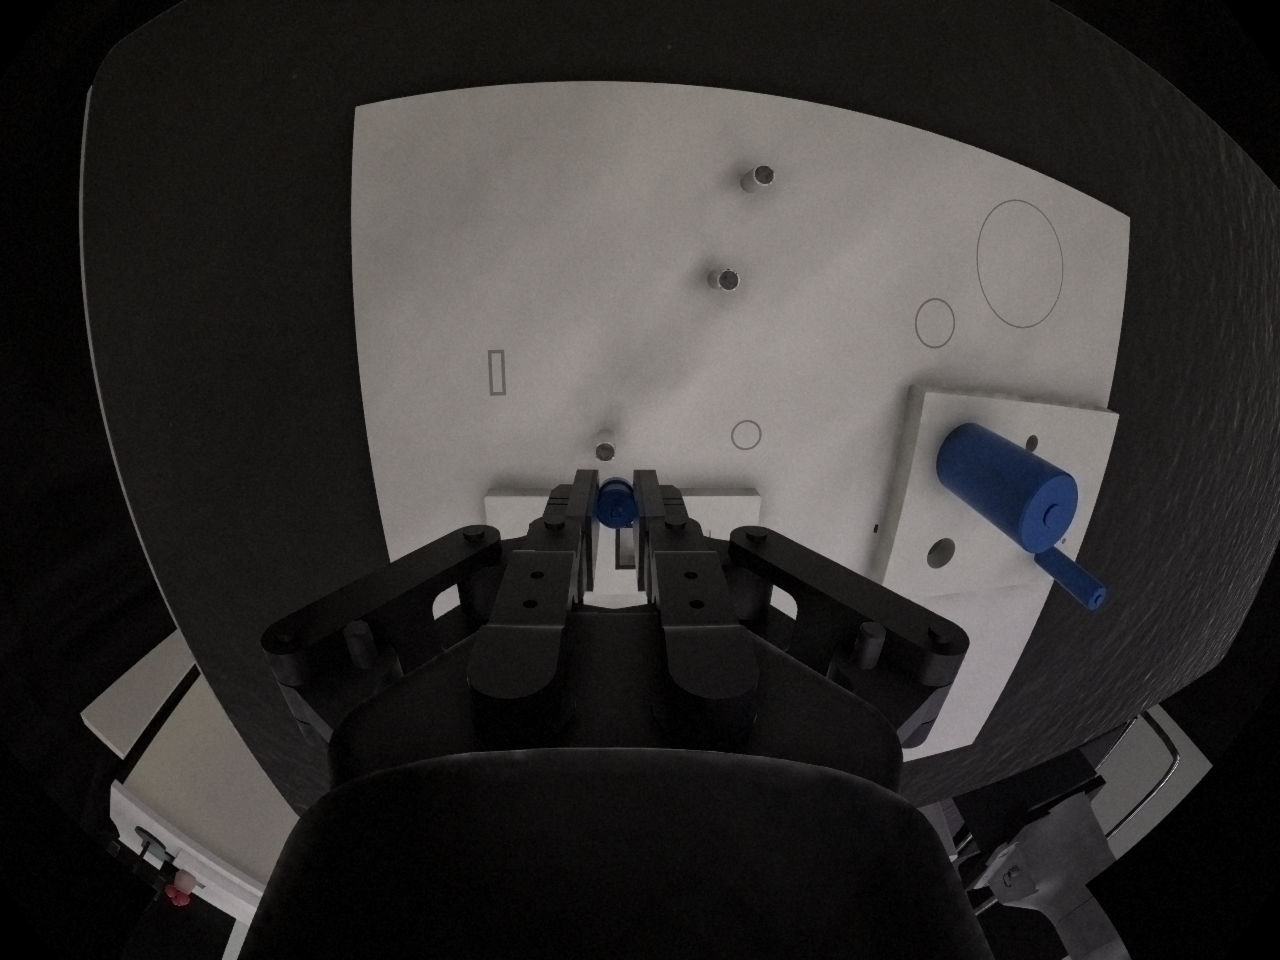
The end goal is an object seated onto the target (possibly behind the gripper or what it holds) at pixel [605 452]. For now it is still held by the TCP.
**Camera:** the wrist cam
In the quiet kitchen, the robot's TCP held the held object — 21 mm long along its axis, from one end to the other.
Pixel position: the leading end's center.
(616, 495)
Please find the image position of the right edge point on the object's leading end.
(635, 494)
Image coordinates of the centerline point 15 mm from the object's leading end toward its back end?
(615, 508)
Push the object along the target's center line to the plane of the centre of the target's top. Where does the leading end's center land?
(615, 466)
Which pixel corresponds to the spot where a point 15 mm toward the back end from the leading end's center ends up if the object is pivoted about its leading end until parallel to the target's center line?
(617, 515)
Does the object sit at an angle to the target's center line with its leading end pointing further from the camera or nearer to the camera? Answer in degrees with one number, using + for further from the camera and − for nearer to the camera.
9
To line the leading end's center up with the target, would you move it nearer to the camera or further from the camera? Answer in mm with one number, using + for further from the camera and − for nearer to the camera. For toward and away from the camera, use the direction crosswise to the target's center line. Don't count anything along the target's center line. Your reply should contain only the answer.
-5.7
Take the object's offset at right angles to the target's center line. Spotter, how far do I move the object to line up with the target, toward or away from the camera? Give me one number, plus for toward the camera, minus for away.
+5.7 mm
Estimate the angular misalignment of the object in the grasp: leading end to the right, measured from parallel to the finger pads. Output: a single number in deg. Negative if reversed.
0
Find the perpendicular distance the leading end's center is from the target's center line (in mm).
6.7
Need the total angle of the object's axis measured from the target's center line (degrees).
9
